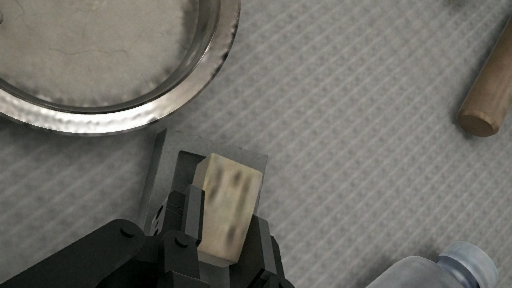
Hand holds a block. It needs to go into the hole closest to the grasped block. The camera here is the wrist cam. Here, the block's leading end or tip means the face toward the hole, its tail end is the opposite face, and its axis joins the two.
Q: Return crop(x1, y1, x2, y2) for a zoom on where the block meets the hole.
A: crop(80, 48, 320, 288)
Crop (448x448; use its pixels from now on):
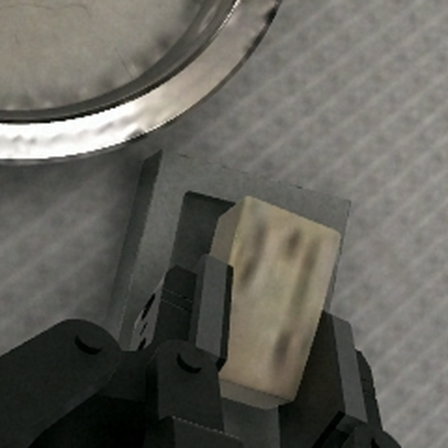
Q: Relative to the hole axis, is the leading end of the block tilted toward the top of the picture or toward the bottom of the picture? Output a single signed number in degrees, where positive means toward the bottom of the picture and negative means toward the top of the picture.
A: +13
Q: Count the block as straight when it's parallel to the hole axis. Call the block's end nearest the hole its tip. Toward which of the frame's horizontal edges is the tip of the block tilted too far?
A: Toward the bottom edge
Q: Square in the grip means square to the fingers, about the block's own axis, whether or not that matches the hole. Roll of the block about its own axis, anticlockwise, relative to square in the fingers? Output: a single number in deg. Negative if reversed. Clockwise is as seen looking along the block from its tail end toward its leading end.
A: +6
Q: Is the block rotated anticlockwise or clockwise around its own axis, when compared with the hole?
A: Clockwise
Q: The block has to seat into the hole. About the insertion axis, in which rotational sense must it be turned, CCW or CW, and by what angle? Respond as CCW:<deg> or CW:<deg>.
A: CCW:7
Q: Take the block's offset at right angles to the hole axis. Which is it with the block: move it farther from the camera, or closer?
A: Move it closer to the camera, 4 mm.
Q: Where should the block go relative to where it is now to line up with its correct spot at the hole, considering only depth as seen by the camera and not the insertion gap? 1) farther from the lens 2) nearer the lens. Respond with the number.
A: 2
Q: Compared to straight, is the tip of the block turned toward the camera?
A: Yes
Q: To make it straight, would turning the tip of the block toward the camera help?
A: No
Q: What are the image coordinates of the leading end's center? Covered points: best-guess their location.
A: [245, 312]
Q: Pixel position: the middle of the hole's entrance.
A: [216, 285]
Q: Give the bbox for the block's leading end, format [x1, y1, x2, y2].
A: [171, 214, 310, 414]
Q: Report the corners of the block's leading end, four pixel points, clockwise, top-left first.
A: [219, 214], [310, 250], [272, 414], [171, 382]
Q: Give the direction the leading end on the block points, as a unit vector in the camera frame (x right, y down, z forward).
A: [-0.45, 0.31, 0.84]
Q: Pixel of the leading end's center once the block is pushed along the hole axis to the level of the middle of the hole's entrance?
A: [230, 310]
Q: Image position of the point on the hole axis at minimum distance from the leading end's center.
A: [230, 285]
